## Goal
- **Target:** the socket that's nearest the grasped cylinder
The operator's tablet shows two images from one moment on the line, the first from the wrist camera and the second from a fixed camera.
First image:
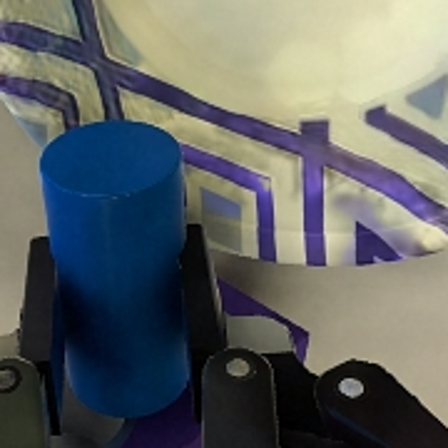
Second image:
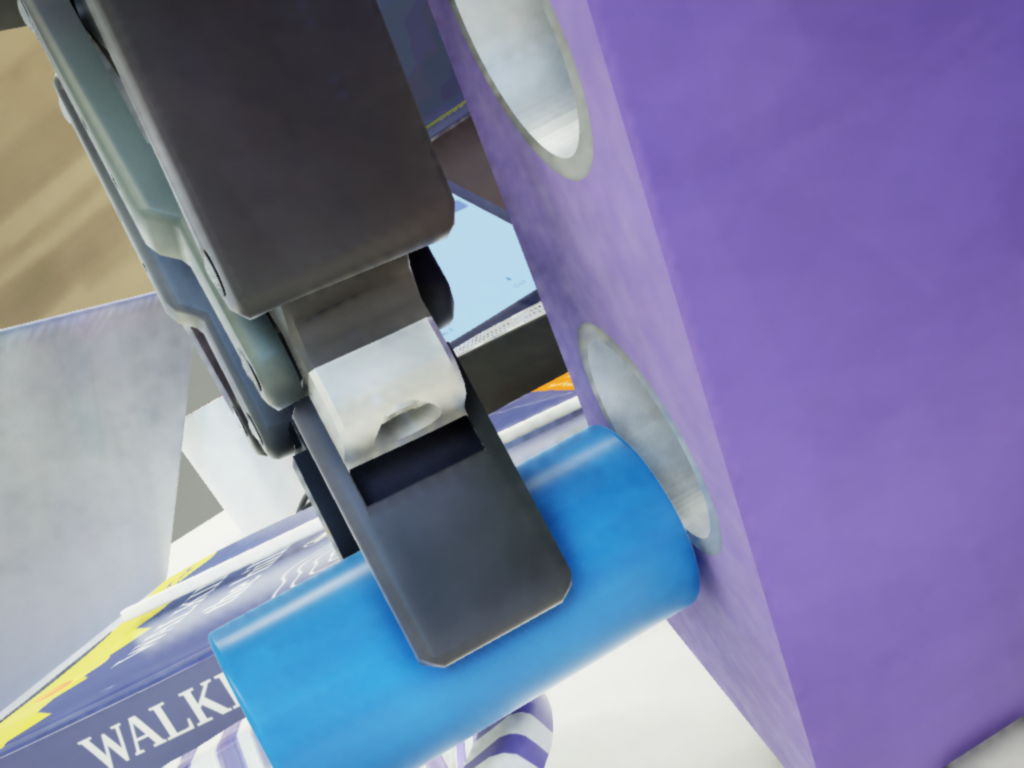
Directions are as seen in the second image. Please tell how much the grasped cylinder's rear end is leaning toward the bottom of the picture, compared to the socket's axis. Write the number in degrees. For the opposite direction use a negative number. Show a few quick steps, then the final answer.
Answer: Leading end at (641,512)
50 mm back along its center line: (330,693)
If it were straight, that would be at (331,693)
The difference has a component of 1.5 px toward the top of the picture
At about 7.5 px/mm, that's 1.5 / 7.5 = 0.2 mm
Its rear end leans asin(0.2 / 50) = 0° that way
So: 0
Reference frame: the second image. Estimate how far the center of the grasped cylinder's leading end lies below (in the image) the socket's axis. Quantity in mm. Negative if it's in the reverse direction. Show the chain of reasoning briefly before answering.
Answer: Leading end at (641,512), socket at (646,439)
Gap along the axis ≈ 2.5 mm
Pushed straight in, it lands at (656,503)
Its miss has a component of 60.7 px toward the bottom of the picture
Scale that way ≈ 7.33 px/mm
Offset = 60.7 / 7.33 = 8.3 mm
So: 8.3
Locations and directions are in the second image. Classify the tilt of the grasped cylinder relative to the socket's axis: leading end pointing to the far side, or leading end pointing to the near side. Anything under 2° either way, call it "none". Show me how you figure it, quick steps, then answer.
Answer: If it were straight, the grasped cylinder would be seen about 79° from end-on
It's seen about 73° from end-on
Its rear end leans 79 - 73 = 6° to the near side, so its leading end points to the far side
So: far side
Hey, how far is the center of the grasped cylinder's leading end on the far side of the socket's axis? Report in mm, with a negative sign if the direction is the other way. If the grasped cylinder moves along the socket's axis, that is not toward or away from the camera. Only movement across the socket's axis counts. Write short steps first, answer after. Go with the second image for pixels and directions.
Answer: The second image: leading end at (641,512), socket at (646,439)
The first image: leading end at (129,370), socket at (61,403)
Let g be the gap along the axis, d the offset away from the second image's camera, and s the offset downward in the second image
s ≈ 8.3 mm
In the second image it looks 5.8 mm out along the axis: 0.98 g + 0.22 d - 0.01 s = 5.8
In the first image it looks 15.9 mm across the axis (right is positive): 1.0 d + 0.05 s = 15.9
Solving: g = 2.5 mm, d = 15.5 mm
So: 15.5
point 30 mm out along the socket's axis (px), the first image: (62,302)
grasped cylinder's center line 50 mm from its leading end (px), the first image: (113,195)
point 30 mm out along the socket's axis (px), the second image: (448,553)
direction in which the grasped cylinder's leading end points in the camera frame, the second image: [0.85, -0.45, 0.26]
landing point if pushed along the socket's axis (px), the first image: (128,377)
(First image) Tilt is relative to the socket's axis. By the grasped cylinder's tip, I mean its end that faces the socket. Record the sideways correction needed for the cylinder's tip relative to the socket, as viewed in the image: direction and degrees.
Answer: Left, 7°
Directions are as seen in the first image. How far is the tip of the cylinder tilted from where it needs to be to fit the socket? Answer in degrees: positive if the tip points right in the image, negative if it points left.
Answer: +7°
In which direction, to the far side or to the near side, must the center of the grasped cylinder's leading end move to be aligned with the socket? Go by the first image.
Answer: near side
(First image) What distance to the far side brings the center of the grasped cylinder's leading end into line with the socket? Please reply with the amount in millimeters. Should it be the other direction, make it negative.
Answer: -8.4
